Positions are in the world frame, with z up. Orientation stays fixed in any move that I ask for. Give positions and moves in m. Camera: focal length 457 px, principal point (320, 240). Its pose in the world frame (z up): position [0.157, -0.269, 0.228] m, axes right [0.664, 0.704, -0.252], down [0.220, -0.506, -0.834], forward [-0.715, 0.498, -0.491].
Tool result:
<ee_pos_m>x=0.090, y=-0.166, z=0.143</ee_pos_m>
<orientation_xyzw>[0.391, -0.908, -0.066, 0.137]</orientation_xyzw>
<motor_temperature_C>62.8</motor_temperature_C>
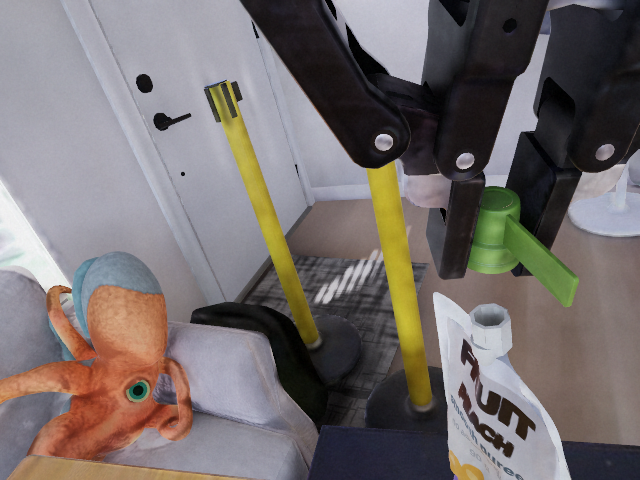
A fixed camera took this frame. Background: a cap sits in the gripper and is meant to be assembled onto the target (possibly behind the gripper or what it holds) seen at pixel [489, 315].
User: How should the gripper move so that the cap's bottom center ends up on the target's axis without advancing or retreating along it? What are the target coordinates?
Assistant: x=0.090, y=-0.168, z=0.143

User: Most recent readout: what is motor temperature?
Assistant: 62.8 C
